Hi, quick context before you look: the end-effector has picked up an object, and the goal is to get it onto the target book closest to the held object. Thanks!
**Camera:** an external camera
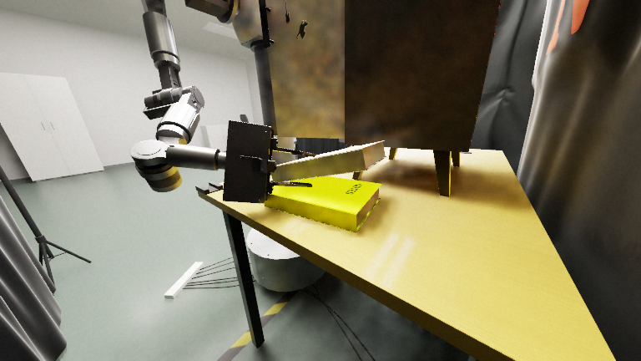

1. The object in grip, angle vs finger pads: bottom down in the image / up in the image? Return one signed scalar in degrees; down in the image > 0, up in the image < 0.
69.8
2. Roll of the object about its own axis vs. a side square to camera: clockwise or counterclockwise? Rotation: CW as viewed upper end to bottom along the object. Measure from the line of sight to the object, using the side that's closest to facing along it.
clockwise
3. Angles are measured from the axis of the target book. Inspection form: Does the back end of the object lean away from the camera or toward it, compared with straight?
The back end leans 8.9° away from the camera.
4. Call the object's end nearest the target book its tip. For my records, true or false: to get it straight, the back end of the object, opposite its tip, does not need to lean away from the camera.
True
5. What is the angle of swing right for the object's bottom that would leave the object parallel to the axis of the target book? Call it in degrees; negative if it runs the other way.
-11.0
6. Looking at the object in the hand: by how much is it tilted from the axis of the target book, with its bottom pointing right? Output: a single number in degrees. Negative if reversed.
11.0
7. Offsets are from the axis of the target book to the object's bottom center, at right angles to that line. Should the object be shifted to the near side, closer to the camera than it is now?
Yes
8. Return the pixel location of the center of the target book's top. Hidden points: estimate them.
(323, 187)
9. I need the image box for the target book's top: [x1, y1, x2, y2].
[261, 172, 381, 213]
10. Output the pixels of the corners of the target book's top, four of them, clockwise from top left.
(261, 191), (304, 172), (381, 183), (356, 213)
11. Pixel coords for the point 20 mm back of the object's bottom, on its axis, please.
(329, 161)
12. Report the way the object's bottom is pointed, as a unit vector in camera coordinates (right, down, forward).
[0.22, 0.96, 0.16]
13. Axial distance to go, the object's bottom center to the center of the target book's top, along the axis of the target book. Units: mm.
Hard to tell at this size: probably 6 to 53 mm. A closer look would settle it.
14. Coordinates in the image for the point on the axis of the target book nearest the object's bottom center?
(322, 172)
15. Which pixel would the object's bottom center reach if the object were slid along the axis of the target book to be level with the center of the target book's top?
(331, 184)
